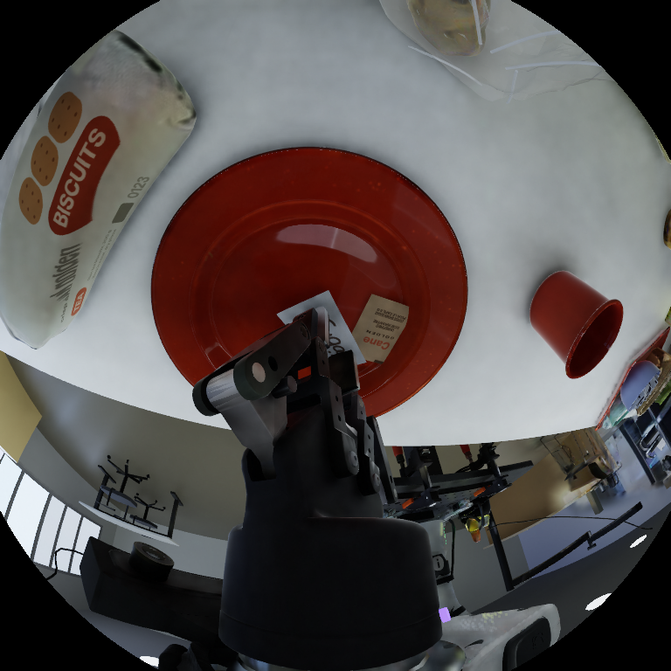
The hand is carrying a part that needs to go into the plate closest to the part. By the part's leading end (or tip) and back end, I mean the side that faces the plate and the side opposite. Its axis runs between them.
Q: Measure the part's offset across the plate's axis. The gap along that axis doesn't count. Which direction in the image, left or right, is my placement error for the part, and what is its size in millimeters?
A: Right, 12.3 mm
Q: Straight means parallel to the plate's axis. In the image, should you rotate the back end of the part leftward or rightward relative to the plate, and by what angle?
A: Rightward, 13°
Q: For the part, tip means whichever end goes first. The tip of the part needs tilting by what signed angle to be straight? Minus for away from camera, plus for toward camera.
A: -5°
